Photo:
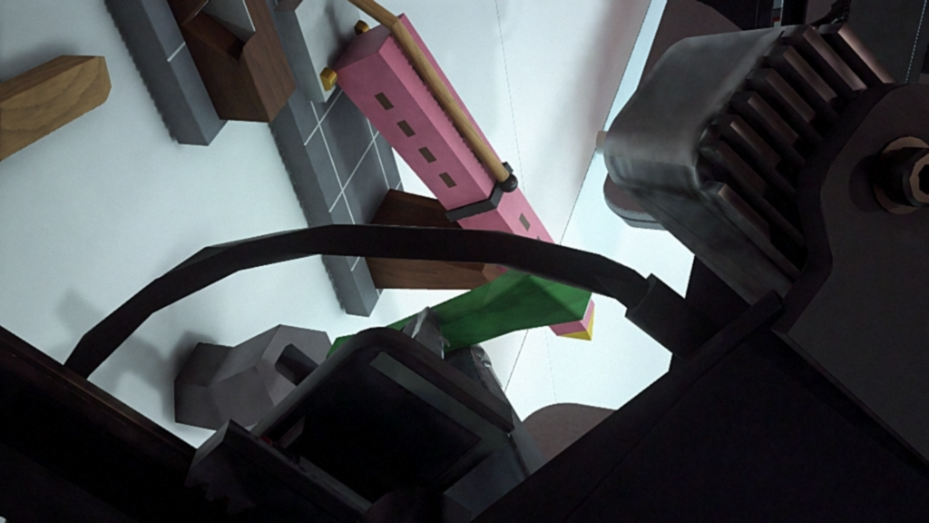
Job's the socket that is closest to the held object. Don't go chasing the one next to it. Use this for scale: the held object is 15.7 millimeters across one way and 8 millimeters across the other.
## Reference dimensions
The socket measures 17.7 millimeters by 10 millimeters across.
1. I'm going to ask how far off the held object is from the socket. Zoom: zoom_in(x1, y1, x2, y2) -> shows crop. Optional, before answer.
zoom_in(170, 163, 530, 523)
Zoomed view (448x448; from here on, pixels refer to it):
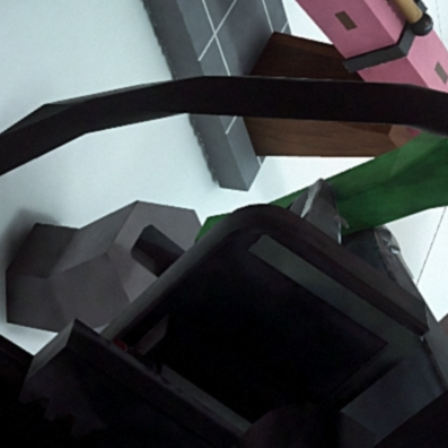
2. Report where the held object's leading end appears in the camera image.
(227, 249)
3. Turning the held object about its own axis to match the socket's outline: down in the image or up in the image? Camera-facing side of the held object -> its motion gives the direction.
Up
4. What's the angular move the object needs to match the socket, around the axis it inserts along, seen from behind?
3.0 degrees clockwise
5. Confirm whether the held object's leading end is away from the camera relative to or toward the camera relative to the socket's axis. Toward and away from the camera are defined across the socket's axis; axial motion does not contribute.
Toward
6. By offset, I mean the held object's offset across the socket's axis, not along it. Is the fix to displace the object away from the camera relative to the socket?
Yes
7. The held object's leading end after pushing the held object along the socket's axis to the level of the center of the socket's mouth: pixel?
(153, 278)
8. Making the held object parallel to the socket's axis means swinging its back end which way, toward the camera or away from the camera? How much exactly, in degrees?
Away, 5.1°
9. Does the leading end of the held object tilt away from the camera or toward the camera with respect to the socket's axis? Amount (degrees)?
Away, 5.1°
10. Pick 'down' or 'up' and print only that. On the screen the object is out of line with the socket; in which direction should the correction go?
up
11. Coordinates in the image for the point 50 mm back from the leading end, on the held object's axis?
(360, 198)
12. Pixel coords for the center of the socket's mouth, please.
(166, 259)
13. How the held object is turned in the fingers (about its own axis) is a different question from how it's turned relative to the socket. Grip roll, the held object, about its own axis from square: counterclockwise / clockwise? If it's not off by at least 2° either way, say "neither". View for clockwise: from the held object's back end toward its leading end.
neither
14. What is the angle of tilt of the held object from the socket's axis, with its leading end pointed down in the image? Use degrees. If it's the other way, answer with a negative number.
-0.1
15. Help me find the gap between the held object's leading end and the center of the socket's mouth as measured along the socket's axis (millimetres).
31.9 mm
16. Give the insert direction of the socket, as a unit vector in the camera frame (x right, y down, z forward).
[-0.64, 0.29, 0.71]
